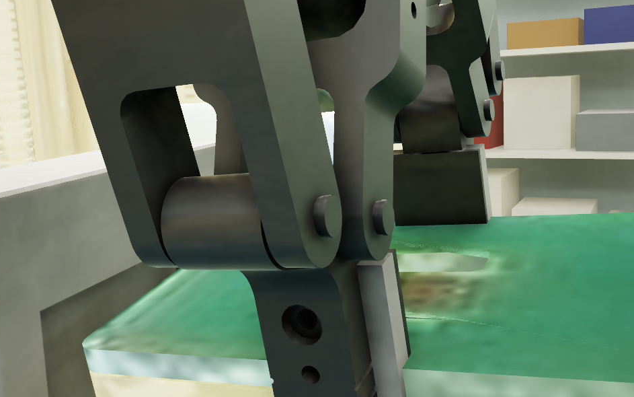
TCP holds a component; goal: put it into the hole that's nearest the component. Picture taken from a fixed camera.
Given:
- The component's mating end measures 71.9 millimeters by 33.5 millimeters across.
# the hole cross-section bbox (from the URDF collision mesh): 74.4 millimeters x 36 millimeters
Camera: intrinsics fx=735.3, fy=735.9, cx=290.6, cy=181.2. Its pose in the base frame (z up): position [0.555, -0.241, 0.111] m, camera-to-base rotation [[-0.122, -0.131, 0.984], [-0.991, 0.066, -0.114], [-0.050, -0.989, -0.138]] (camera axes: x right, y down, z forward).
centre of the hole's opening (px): (143,334)
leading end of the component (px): (184,340)
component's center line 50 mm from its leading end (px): (383,345)
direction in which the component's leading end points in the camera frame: [-0.91, 0.07, 0.42]
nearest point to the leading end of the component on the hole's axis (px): (185,337)
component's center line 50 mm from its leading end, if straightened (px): (389,355)
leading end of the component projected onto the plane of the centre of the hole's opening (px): (142,336)
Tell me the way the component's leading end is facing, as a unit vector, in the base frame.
[0.51, 0.86, -0.08]
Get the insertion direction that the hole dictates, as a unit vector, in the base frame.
[0.44, 0.90, 0.00]
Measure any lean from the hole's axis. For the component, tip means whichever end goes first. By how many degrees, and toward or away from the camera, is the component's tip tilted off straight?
6 degrees, away from the camera.
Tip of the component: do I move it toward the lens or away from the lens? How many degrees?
Toward the lens, 6°
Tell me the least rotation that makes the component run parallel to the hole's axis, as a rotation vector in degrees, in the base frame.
[4, -2, 5]
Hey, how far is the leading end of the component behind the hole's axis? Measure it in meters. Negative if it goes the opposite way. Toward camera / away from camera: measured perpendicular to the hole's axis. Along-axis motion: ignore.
-0.001
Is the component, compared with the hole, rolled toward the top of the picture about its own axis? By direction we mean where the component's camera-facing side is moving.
no
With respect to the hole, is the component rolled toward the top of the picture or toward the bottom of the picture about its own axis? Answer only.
down
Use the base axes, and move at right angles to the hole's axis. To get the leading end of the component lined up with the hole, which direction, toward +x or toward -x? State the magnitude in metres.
+x, 0.001 m
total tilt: 7°
